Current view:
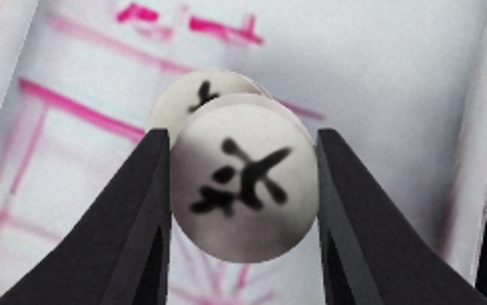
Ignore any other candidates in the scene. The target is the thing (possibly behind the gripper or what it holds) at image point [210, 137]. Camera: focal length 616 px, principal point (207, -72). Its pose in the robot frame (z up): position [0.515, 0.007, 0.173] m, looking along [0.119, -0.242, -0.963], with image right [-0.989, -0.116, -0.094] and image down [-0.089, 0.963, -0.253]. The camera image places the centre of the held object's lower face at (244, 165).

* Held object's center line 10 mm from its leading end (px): (243, 183)
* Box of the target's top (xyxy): [144, 68, 277, 210]
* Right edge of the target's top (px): (278, 138)
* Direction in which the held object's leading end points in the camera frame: [0.06, 0.08, 0.99]
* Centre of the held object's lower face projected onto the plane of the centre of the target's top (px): (245, 161)
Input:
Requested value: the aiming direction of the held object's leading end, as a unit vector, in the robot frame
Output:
[0.05, -0.17, -0.98]
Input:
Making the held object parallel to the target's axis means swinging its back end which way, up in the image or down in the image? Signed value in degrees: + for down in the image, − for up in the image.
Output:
-10
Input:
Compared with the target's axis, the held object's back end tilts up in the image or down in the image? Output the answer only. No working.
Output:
Down
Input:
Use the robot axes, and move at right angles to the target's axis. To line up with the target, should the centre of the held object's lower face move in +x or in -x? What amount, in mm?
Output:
+x, 7.2 mm
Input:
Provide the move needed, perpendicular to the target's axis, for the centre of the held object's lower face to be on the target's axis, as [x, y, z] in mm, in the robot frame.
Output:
[7.2, -3.5, 0.0]
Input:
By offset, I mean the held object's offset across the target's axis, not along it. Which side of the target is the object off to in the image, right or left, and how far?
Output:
Right, 6.7 mm
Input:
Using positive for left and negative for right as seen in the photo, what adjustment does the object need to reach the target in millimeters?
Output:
+6.7 mm
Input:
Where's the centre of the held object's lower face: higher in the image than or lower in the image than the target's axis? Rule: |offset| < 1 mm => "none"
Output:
Lower
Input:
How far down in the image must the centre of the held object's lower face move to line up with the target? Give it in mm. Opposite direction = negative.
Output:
-4.3
